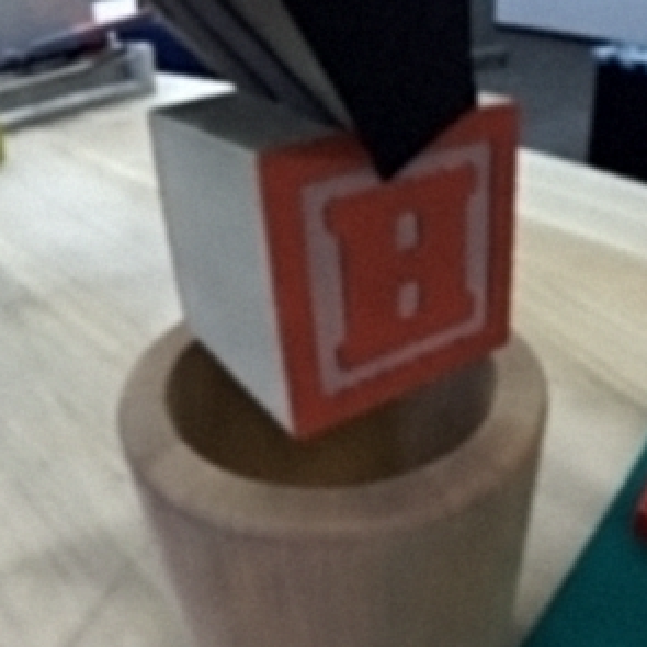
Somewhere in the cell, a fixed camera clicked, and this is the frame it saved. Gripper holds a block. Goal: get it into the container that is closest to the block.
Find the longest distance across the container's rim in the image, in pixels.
331
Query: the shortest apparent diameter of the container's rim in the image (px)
192
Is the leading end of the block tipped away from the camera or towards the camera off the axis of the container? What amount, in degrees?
0.6 degrees towards
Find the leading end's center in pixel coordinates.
[338, 333]
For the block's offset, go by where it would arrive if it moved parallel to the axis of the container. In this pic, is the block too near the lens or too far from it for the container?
Too near
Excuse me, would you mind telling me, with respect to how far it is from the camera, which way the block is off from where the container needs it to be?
Too near the camera
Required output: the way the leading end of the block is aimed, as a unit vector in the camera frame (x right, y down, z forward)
[0.02, 0.83, 0.56]
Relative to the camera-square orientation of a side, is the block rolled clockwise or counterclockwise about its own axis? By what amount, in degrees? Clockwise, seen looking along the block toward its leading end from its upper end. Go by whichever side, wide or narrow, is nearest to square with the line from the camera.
29.9 degrees counterclockwise
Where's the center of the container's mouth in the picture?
[330, 370]
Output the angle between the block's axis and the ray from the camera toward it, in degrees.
59.4
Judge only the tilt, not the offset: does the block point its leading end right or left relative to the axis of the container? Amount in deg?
1.9 degrees right
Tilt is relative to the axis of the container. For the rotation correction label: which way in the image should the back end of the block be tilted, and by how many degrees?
Right, 1.9°
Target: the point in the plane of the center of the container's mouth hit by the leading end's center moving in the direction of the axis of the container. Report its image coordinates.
[341, 387]
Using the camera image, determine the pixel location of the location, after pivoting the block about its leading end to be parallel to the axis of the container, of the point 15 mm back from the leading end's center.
[332, 219]
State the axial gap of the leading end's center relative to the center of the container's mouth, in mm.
8.0
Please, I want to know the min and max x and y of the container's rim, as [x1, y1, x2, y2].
[165, 292, 496, 486]
